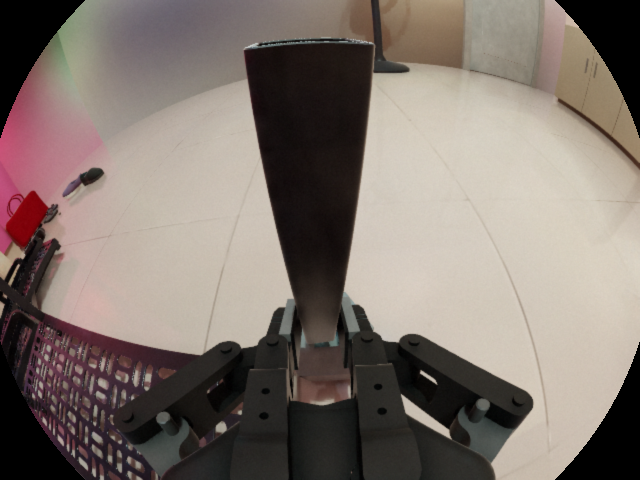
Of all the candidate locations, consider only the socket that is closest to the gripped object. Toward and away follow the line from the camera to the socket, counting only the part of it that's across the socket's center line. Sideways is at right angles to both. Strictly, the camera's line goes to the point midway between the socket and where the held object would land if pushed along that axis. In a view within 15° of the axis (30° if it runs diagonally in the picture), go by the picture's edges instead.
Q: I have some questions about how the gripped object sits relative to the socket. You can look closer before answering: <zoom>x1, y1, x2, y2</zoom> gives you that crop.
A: <zoom>250, 280, 350, 380</zoom>
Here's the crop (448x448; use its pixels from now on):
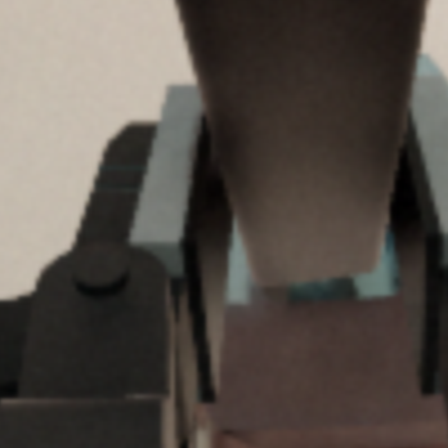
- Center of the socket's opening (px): [329, 234]
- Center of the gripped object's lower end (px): [308, 220]
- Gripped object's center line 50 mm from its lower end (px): [302, 109]
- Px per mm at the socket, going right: 5.3
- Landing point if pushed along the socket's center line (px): [324, 255]

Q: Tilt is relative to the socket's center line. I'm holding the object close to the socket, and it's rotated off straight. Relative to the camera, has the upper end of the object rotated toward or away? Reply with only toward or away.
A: toward

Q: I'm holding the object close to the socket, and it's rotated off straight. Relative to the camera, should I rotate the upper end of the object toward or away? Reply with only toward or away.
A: away

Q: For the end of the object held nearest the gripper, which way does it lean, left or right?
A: right

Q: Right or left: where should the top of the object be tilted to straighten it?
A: left

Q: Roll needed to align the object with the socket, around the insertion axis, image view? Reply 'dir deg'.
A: cw 6.1

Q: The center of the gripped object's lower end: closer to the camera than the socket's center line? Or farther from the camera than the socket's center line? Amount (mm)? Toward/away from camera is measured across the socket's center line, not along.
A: Closer, 3.5 mm

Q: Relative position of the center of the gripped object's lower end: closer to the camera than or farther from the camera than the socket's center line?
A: Closer

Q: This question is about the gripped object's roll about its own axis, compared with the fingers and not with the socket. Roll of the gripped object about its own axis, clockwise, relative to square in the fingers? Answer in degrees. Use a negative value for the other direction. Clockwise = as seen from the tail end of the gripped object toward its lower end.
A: -5.6
